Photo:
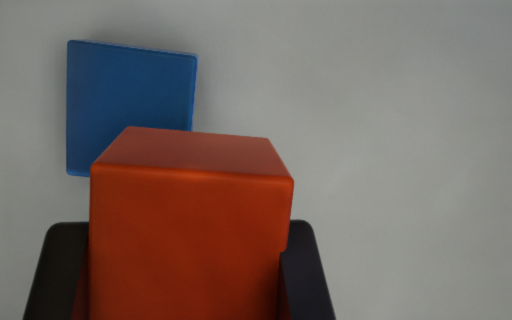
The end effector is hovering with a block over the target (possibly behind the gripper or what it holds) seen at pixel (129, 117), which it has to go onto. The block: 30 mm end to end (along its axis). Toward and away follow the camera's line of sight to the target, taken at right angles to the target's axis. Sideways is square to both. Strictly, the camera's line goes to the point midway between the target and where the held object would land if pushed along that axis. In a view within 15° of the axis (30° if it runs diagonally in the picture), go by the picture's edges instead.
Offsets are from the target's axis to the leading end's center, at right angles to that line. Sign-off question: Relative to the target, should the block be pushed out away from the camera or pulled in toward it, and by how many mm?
In toward the camera, 6.1 mm

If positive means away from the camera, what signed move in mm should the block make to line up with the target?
-6.1 mm

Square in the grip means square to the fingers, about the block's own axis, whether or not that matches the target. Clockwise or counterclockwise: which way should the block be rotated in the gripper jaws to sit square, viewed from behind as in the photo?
Counterclockwise

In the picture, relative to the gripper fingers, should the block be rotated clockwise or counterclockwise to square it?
It should be rotated counterclockwise.

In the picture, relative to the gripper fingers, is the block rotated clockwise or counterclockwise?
It's rotated clockwise.

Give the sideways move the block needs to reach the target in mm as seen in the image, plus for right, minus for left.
-20.2 mm
